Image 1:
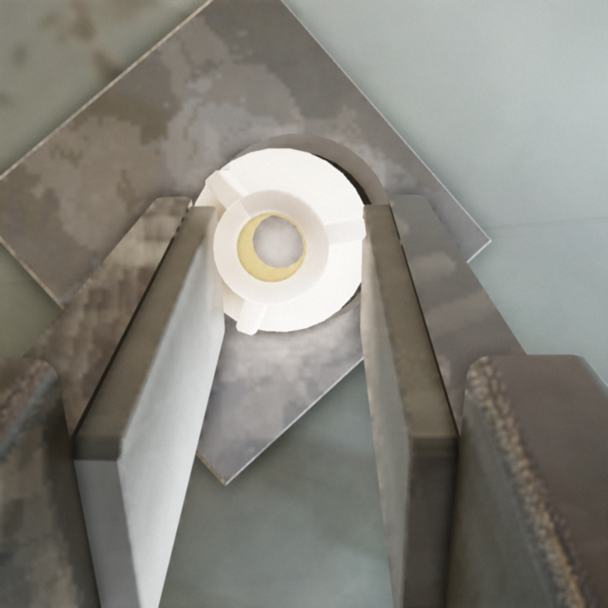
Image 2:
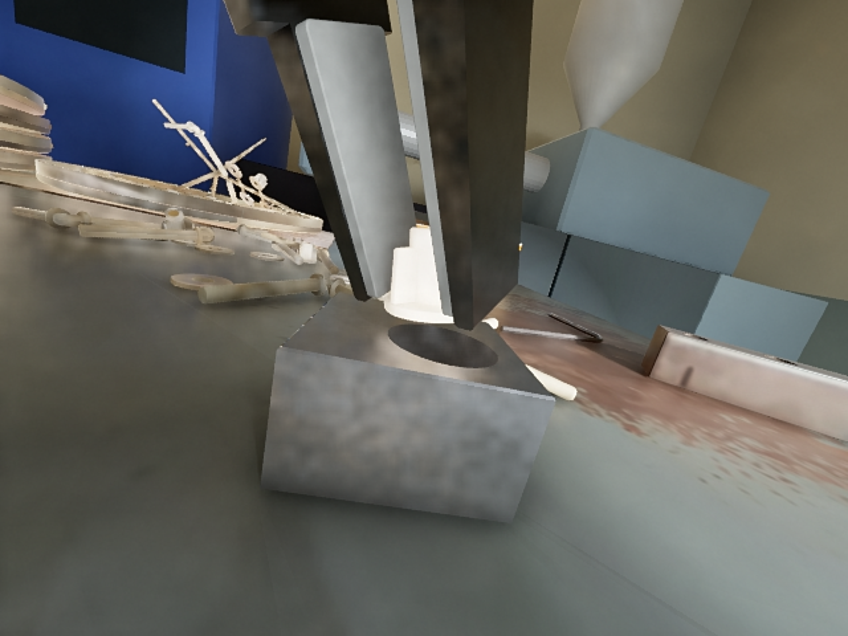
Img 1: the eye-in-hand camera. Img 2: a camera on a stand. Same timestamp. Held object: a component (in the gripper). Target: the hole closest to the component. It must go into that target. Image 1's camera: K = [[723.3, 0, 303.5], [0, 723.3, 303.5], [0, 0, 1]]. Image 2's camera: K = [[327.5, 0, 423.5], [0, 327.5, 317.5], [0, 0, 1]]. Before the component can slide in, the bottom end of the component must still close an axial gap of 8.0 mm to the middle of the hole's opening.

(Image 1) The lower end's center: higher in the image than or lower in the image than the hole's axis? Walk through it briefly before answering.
Lower end at (280, 240), hole at (299, 229)
Gap along the axis ≈ 8.0 mm
Pushed straight in, it lands at (276, 246)
Its miss has a component of 17.4 px toward the bottom of the picture
Scale that way ≈ 6.92 px/mm
Offset = 17.4 / 6.92 = 2.5 mm
Answer: Lower
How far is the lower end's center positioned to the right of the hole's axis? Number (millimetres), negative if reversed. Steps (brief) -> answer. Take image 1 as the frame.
Lower end at (280, 240), hole at (299, 229)
Gap along the axis ≈ 8.0 mm
Pushed straight in, it lands at (276, 246)
Its miss has a component of 22.8 px left
Scale that way ≈ 6.91 px/mm
Offset = 22.8 / 6.91 = 3.3 mm
Answer: -3.3
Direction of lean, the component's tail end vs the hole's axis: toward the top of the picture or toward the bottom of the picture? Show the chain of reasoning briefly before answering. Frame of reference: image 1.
Lower end at (280, 240)
10 mm back along its center line: (275, 244)
If it were straight, that would be at (285, 232)
The difference has a component of 12.1 px toward the bottom of the picture
At about 8.38 px/mm, that's 12.1 / 8.38 = 1.4 mm
Its tail end leans asin(1.4 / 10) = 8° that way, so its lower end points toward the top of the picture
Answer: Down
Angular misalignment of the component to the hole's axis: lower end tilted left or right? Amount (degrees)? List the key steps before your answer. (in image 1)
Lower end at (280, 240)
10 mm back along its center line: (275, 244)
If it were straight, that would be at (285, 232)
The difference has a component of 9.8 px left
At about 8.38 px/mm, that's 9.8 / 8.38 = 1.2 mm
Its tail end leans asin(1.2 / 10) = 7° that way, so its lower end points right
Answer: 7° right
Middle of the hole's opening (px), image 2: (442, 343)
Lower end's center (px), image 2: (434, 308)
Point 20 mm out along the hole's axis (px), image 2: (463, 263)
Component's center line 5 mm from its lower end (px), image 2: (435, 288)
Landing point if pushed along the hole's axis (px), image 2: (426, 339)
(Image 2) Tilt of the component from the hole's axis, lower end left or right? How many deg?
10° right
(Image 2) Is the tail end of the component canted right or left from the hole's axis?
Left
